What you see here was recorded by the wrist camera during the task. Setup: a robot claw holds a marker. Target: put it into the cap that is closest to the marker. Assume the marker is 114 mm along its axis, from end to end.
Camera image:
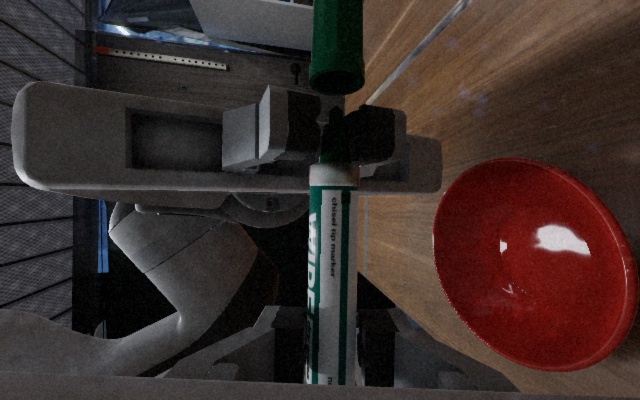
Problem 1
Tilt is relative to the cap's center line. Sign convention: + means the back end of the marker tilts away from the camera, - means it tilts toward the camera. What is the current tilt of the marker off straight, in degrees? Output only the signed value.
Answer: +2

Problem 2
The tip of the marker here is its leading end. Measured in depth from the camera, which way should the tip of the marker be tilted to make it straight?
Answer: Away from the camera

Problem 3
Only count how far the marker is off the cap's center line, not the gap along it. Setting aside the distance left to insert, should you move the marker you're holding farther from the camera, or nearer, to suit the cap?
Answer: Nearer

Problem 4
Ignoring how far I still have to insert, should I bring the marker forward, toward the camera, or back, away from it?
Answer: I should bring it forward.
